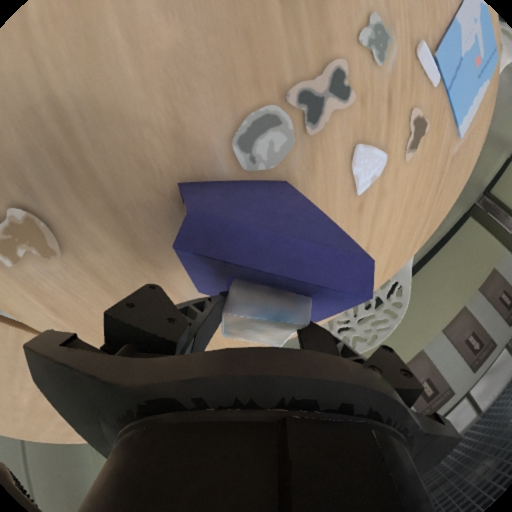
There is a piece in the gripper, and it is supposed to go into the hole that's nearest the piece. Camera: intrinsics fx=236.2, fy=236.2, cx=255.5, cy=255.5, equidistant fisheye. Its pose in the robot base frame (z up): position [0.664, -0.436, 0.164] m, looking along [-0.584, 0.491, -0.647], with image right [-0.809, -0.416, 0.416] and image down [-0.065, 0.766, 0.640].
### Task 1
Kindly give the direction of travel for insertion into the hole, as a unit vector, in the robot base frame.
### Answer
[-0.37, -0.58, -0.72]
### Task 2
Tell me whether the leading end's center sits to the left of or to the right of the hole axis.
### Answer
Right
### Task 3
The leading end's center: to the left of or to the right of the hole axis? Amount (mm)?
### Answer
4 mm right
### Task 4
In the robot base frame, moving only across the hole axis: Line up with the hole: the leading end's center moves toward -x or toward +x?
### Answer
+x
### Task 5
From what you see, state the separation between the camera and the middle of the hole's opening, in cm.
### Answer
17.6 cm
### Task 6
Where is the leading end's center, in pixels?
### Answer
x=264, y=306
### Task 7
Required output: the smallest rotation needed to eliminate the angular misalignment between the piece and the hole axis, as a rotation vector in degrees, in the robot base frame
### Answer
[-11, -3, 8]
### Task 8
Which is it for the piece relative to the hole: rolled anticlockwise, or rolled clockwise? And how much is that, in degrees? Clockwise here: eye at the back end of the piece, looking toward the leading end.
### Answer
1° clockwise
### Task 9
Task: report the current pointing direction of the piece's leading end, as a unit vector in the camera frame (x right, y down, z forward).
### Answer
[0.22, -0.77, 0.60]
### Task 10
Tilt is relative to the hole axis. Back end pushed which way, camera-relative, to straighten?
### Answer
Away from the camera.
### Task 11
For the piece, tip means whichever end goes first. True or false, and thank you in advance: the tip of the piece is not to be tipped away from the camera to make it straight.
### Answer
True
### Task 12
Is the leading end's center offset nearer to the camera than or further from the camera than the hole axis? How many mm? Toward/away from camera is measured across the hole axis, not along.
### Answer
Can't tell exactly from this view: probably between 4 mm nearer and 9 mm further. A closer look or another angle would help.
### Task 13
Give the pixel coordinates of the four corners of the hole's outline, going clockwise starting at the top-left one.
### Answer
x=224, y=273, x=309, y=295, x=287, y=312, x=227, y=297
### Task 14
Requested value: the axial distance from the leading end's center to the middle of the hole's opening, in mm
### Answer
7
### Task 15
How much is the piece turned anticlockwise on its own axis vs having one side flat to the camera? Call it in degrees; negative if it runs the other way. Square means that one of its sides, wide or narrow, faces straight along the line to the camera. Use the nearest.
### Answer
-5
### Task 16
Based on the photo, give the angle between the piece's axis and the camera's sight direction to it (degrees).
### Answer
65
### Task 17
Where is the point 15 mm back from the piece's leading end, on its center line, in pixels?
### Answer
x=260, y=325
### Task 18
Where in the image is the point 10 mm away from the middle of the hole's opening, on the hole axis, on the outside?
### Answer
x=258, y=309
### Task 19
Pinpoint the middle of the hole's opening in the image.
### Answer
x=261, y=297
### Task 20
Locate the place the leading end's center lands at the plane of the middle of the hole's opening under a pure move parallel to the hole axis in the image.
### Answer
x=266, y=297
